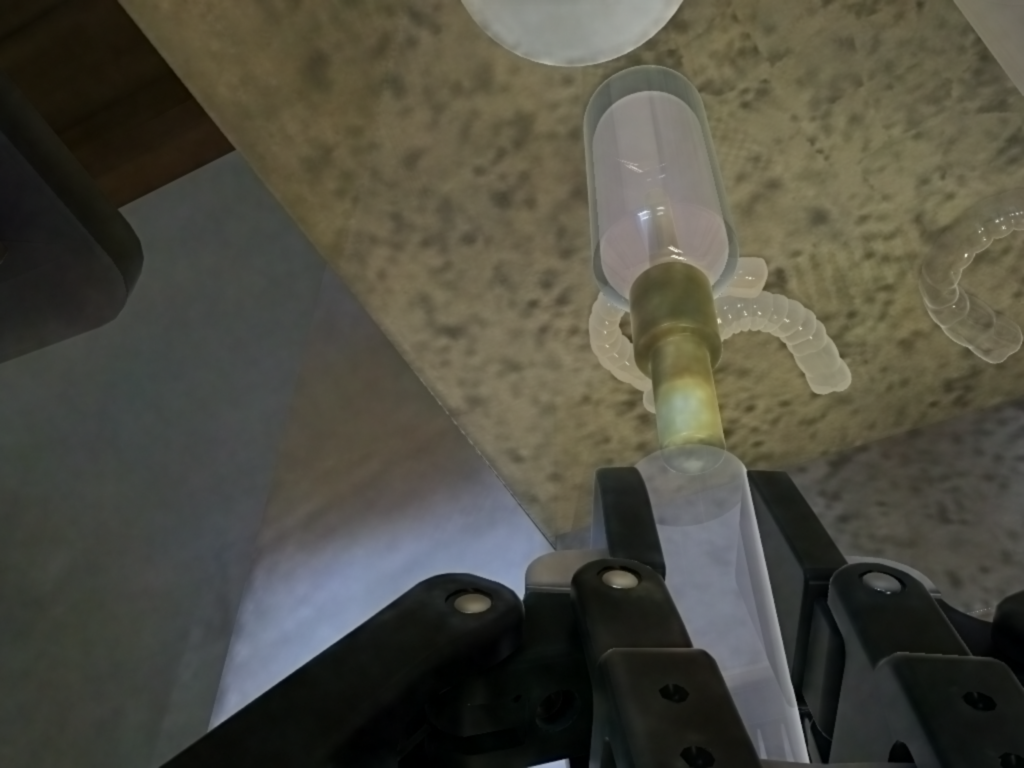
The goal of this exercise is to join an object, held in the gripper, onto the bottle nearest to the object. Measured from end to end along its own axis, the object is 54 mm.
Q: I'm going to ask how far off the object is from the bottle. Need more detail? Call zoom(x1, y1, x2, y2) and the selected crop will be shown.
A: zoom(370, 258, 880, 768)
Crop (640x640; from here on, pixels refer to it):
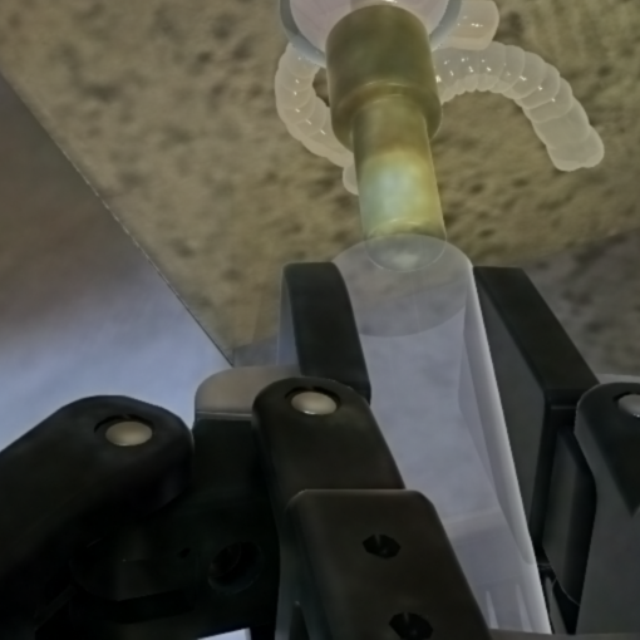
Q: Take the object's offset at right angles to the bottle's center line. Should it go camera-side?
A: No.
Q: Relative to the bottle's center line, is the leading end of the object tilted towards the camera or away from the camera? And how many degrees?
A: away, 1 deg
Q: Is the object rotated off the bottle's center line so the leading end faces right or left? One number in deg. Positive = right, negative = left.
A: -1
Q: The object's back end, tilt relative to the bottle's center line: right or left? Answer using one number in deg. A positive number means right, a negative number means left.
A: 1
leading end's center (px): (395, 287)
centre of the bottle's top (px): (406, 248)
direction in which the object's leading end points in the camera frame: [0.01, -0.67, 0.74]
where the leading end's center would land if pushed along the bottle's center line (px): (385, 209)
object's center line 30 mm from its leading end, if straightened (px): (421, 481)
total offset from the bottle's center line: 9 mm
